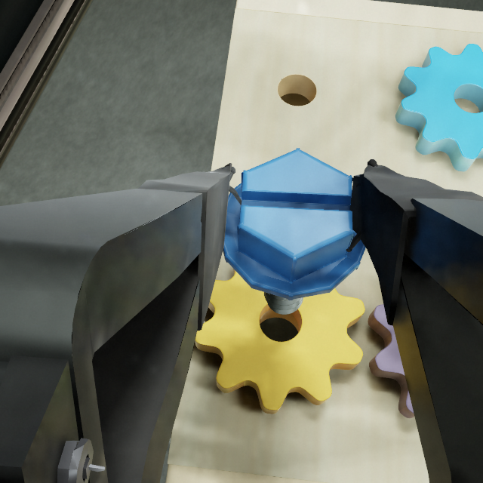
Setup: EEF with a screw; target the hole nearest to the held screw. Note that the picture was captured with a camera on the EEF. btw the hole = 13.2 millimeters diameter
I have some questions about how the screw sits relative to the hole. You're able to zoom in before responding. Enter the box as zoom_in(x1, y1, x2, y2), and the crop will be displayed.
zoom_in(180, 240, 350, 410)
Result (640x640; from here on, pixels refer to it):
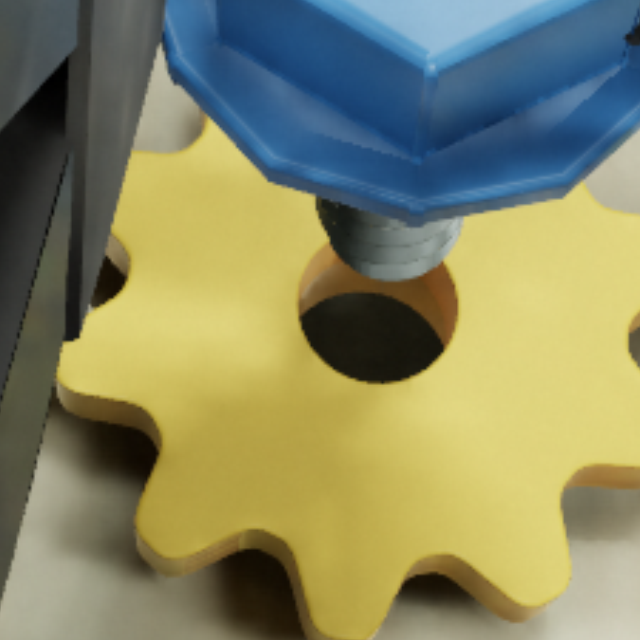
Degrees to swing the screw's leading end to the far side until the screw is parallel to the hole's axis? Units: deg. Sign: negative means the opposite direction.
1
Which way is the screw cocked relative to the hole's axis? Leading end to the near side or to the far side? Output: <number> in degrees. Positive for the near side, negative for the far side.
1
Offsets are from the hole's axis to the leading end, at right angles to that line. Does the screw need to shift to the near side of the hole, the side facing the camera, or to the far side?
near
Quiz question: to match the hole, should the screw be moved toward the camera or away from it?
Toward it
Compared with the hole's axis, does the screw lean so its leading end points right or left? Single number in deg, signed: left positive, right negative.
-3
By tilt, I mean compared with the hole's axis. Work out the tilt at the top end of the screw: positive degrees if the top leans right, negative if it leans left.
-3°
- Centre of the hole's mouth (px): (377, 303)
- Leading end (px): (392, 219)
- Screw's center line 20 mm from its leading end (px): (407, 122)
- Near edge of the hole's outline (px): (354, 379)
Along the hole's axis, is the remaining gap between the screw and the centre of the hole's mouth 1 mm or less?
No
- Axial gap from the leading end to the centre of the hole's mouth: 11.9 mm
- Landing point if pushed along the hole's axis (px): (379, 264)
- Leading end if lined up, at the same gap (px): (390, 261)
